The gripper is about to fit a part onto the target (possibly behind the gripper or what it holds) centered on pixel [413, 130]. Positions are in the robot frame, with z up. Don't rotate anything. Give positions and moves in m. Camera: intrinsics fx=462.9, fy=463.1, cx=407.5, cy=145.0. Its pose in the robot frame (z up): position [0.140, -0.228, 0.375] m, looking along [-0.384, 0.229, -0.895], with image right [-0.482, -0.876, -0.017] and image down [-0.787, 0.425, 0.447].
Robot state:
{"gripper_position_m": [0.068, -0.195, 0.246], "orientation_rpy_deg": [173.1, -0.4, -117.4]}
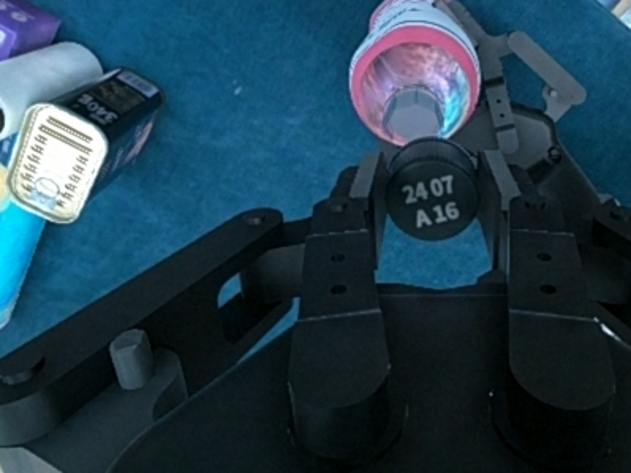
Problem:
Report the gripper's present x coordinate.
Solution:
0.068 m
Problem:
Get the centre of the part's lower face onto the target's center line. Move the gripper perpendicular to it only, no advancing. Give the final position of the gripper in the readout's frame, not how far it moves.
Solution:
[0.075, -0.191, 0.246]
